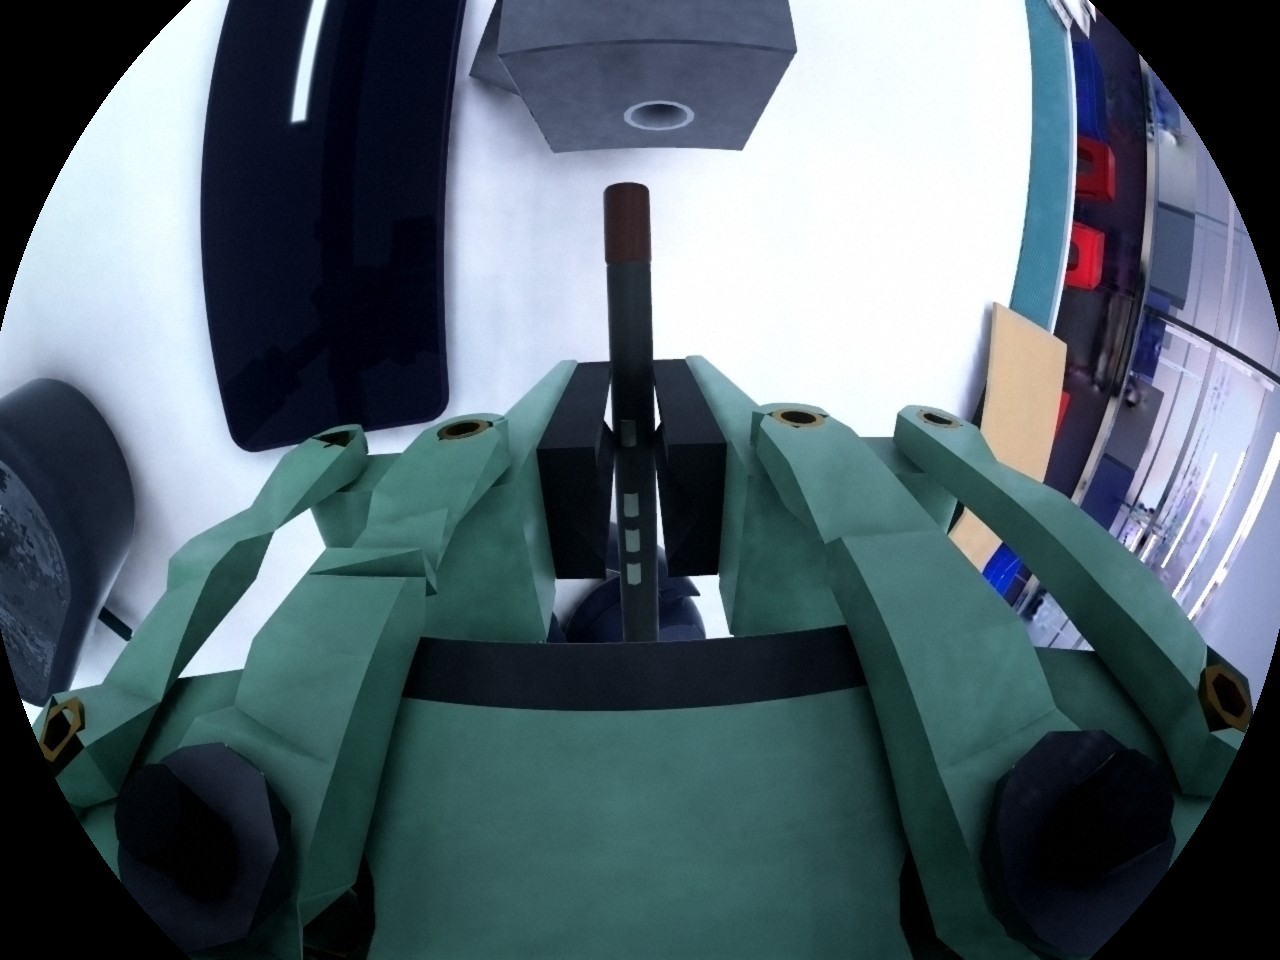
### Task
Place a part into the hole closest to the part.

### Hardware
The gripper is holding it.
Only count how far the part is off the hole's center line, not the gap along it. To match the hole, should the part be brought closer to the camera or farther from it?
Closer

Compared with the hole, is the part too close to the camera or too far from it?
Too far

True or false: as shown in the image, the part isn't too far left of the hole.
False

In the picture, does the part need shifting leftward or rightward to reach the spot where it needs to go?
It needs shifting rightward.

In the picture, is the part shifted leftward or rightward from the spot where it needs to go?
It's shifted leftward.
